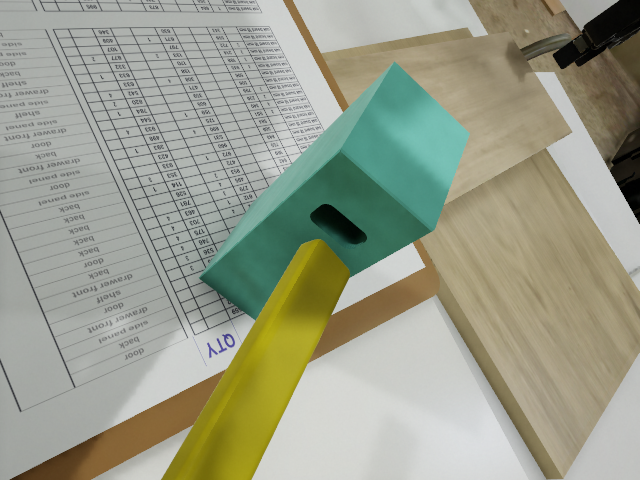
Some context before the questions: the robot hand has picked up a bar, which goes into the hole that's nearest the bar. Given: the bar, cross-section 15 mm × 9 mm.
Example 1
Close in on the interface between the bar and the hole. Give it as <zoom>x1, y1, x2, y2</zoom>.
<zoom>170, 100, 490, 420</zoom>
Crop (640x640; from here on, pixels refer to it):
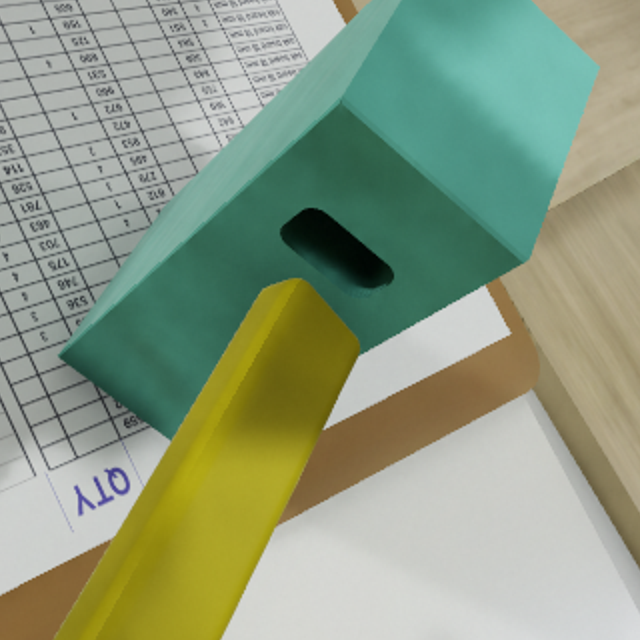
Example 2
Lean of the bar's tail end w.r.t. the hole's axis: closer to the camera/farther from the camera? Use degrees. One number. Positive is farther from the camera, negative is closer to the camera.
-1
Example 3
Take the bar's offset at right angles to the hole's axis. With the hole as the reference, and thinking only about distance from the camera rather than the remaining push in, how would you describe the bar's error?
Closer to the camera than the target
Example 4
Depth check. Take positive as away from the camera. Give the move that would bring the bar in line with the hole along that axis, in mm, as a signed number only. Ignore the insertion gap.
+1.8
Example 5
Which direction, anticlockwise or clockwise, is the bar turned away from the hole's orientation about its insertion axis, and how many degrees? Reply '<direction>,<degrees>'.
clockwise,13
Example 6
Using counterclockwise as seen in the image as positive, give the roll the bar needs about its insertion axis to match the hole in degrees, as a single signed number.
13
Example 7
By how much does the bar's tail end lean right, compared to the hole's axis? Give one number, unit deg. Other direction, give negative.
0
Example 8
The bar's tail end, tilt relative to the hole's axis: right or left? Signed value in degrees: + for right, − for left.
0
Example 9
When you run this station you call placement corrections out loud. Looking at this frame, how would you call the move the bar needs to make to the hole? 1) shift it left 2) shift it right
1
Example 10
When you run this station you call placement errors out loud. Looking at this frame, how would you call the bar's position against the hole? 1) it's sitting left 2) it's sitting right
2
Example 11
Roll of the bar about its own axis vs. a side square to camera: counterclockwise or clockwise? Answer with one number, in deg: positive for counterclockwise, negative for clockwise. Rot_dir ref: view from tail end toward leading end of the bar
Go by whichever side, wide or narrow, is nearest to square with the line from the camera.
-31
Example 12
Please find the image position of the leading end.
[315, 313]
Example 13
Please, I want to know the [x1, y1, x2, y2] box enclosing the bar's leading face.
[267, 271, 363, 351]
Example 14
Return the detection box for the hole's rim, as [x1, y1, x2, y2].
[272, 201, 402, 304]
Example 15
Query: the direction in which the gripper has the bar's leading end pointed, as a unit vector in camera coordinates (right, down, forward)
[0.39, -0.68, 0.62]
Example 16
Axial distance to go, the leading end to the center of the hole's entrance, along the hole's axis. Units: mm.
12.3 mm
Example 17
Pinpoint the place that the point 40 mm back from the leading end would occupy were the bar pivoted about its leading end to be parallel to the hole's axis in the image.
[181, 567]
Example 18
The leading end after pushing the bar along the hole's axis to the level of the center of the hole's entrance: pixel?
[347, 251]
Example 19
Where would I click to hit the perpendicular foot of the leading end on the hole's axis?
[303, 315]
